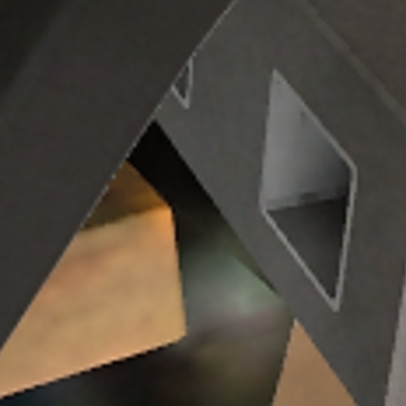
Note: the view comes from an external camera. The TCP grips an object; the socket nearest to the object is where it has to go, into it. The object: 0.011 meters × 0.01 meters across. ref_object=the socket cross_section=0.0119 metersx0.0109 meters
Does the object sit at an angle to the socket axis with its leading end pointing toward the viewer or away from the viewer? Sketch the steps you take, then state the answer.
Leading end at [150, 238]
10 mm back along its center line: [8, 281]
If it were straight, that would be at [6, 266]
The difference has a component of 1.8 px away from the viewer
At about 3.81 px/mm, that's 1.8 / 3.81 = 0.5 mm
Its rear end leans asin(0.5 / 10) = 3° that way, so its leading end points toward the viewer
Final answer: Toward
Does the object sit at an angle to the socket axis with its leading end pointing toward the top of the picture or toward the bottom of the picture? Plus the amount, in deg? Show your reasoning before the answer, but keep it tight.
Leading end at [150, 238]
10 mm back along its center line: [8, 281]
If it were straight, that would be at [6, 266]
The difference has a component of 15.6 px toward the bottom of the picture
At about 15.48 px/mm, that's 15.6 / 15.48 = 1.0 mm
Its rear end leans asin(1.0 / 10) = 6° that way, so its leading end points toward the top of the picture
Final answer: Up, 6 degrees
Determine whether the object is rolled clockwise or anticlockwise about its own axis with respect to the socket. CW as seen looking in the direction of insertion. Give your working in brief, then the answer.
Across its leading end, its midline runs from [141, 172] to [159, 303]
Matched to the socket, that would run from [146, 178] to [154, 296]
So it's rolled about 10° anticlockwise
Final answer: Anticlockwise
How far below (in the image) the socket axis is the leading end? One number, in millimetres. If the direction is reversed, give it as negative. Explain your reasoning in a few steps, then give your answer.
Leading end at [150, 238], socket at [305, 189]
Gap along the axis ≈ 11.2 mm
Pushed straight in, it lands at [304, 209]
Its miss has a component of 19.5 px toward the bottom of the picture
Scale that way ≈ 14.71 px/mm
Offset = 19.5 / 14.71 = 1.3 mm
Final answer: 1.3
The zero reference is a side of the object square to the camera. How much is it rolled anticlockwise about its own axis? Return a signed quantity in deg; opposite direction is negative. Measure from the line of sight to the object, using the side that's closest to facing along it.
-30
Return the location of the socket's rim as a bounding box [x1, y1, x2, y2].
[262, 77, 353, 305]
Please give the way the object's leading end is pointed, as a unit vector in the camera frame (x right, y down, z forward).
[0.92, -0.27, 0.28]
